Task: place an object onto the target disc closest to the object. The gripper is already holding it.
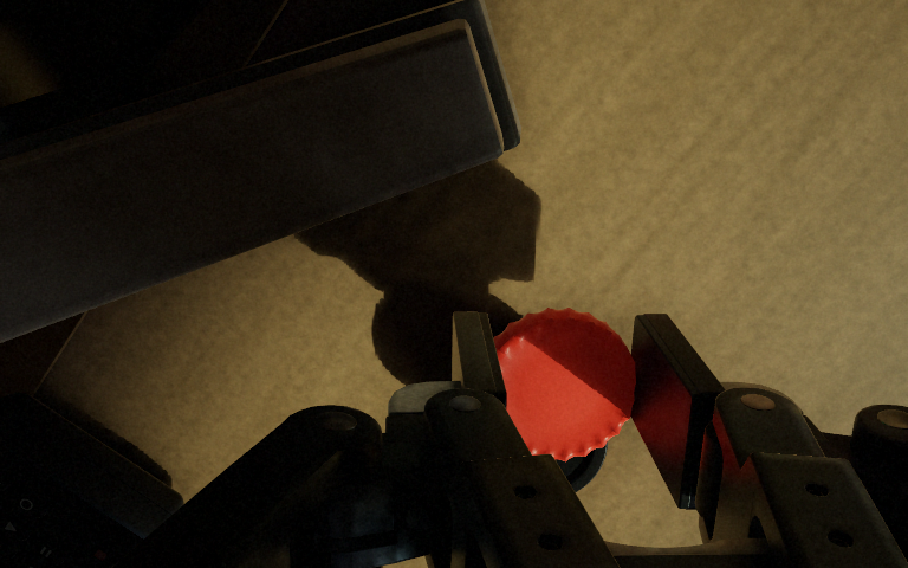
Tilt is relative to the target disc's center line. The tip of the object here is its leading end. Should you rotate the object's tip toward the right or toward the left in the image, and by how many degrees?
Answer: Toward the right, 8°
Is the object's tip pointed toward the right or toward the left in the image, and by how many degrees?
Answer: Toward the left, 8°
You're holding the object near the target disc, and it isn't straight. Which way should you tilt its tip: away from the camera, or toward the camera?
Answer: toward
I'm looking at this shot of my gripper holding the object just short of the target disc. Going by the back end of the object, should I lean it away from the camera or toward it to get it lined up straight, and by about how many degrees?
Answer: Away from the camera, 2°
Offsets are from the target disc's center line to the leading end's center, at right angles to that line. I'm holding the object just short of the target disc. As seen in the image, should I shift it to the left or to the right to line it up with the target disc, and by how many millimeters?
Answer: To the left, 4.7 mm
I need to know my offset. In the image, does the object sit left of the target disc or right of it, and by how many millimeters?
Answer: Right of it, 4.7 mm
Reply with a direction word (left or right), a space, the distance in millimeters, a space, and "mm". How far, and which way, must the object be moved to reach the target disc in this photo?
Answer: left 4.7 mm
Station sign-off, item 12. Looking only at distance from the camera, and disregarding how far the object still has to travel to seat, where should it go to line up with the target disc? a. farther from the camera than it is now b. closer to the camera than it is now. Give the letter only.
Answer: a
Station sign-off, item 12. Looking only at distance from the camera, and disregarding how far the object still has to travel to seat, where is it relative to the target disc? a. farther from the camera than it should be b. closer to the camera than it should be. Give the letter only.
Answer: b
